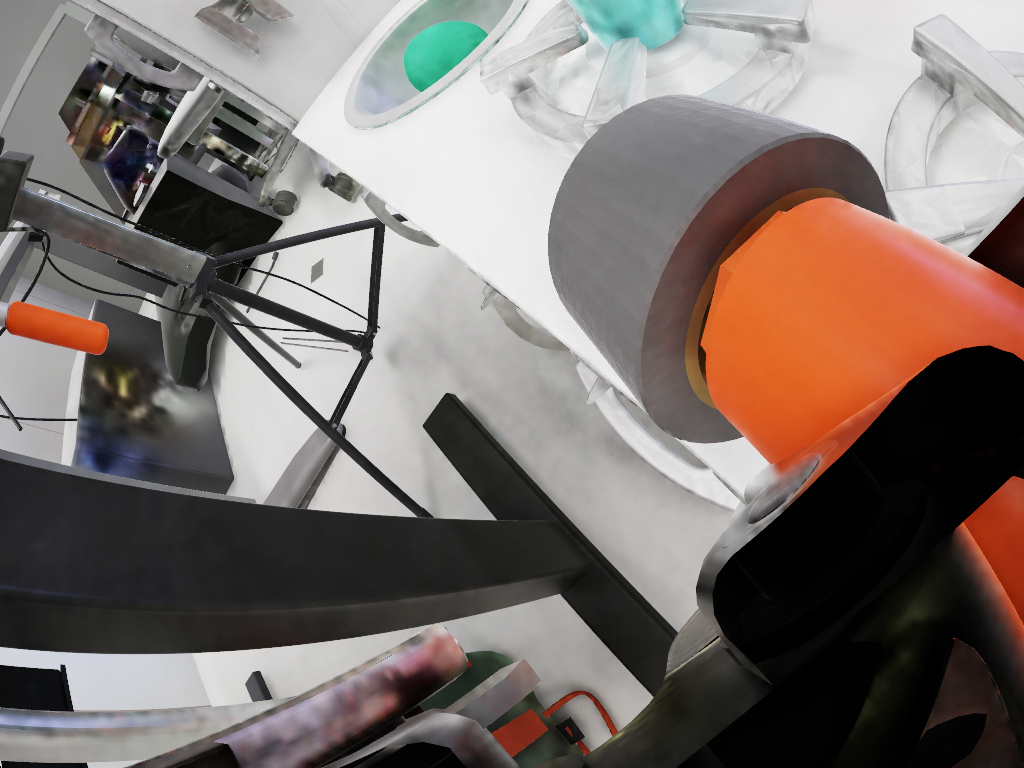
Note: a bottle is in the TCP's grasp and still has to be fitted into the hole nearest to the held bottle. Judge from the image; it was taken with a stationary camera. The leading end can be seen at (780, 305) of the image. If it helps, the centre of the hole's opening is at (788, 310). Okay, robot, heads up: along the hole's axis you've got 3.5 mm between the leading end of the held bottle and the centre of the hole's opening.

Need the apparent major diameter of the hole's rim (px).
221

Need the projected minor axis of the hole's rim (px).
127

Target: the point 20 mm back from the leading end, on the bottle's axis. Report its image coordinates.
(881, 378)

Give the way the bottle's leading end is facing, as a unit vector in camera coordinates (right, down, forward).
[-0.27, -0.54, 0.80]

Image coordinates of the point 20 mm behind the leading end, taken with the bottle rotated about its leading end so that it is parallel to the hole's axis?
(879, 386)

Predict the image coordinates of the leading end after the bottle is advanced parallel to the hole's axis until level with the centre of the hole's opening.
(765, 293)

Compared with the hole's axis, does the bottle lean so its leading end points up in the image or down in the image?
down

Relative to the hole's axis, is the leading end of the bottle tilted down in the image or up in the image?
down

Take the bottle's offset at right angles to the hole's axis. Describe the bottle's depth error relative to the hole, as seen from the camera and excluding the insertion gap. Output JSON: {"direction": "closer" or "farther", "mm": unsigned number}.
{"direction": "closer", "mm": 7.7}

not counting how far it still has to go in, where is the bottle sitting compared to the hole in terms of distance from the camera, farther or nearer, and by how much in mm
nearer, 7.7 mm

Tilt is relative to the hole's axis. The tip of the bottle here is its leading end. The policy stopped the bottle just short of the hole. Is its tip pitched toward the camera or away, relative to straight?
Its tip is pitched away from the camera.

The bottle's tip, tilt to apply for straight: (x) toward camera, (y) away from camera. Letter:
x
